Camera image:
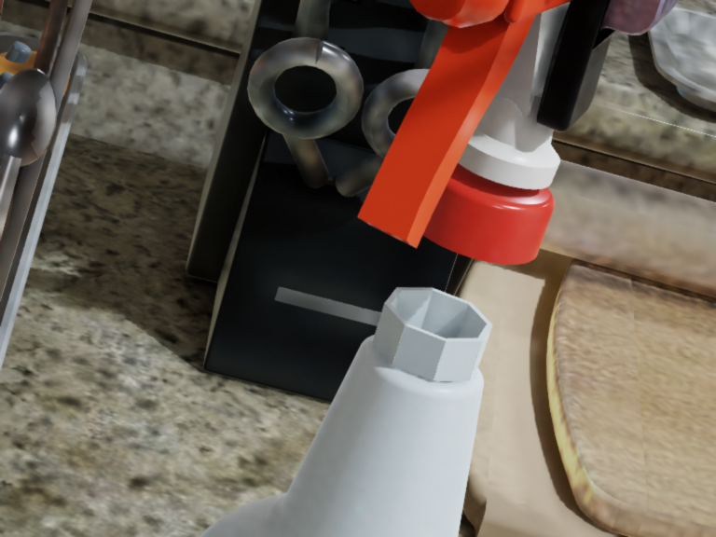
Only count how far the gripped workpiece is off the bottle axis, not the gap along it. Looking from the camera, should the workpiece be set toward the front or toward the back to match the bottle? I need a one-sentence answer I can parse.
It should be set toward the back.
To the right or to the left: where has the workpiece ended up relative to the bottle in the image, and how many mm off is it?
To the right, 1 mm
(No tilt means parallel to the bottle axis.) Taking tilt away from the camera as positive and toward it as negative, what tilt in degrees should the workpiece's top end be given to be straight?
-2.2°
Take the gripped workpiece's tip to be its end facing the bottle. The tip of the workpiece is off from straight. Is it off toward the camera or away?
toward
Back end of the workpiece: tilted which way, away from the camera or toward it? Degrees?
Away from the camera, 2.2°
